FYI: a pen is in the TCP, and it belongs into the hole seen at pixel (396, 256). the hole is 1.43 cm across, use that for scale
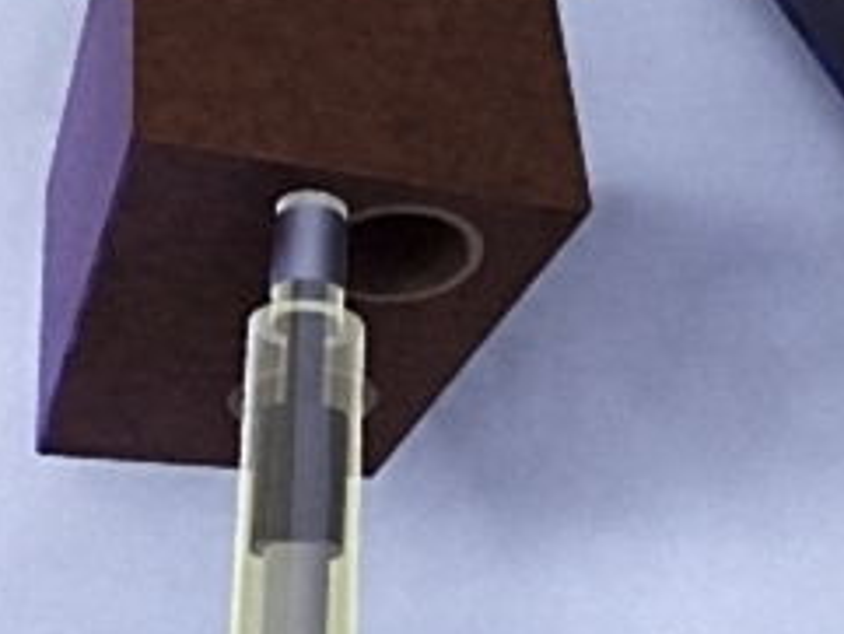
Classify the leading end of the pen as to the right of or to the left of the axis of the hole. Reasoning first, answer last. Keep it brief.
Leading end at (311, 208), hole at (396, 256)
Gap along the axis ≈ 1.4 mm
Pushed straight in, it lands at (310, 195)
Its miss has a component of 80.0 px left
Scale that way ≈ 10.93 px/mm
Offset = 80.0 / 10.93 = 7.3 mm
Final answer: left
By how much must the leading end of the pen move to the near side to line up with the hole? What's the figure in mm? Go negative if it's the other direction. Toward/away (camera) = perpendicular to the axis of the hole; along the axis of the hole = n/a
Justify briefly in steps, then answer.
Leading end at (311, 208), hole at (396, 256)
Gap along the axis ≈ 1.4 mm
Pushed straight in, it lands at (310, 195)
Its miss has a component of 66.2 px to the near side
Scale that way ≈ 6.18 px/mm
Offset = 66.2 / 6.18 = 10.7 mm
Final answer: -10.7
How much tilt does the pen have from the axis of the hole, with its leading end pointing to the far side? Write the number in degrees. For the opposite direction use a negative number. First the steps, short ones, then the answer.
If it were straight, the pen would be seen about 55° from end-on
It's seen about 60° from end-on
Its rear end leans 60 - 55 = 5° to the far side, so its leading end points to the near side
Final answer: -5
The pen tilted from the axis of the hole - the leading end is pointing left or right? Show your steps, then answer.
Leading end at (311, 208)
30 mm back along its center line: (297, 538)
If it were straight, that would be at (332, 527)
The difference has a component of 36.8 px left
At about 12.78 px/mm, that's 36.8 / 12.78 = 2.9 mm
Its rear end leans asin(2.9 / 30) = 6° that way, so its leading end points right
Final answer: right
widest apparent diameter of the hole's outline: 151 px
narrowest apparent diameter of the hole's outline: 82 px
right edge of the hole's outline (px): (470, 251)
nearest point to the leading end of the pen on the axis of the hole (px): (397, 268)
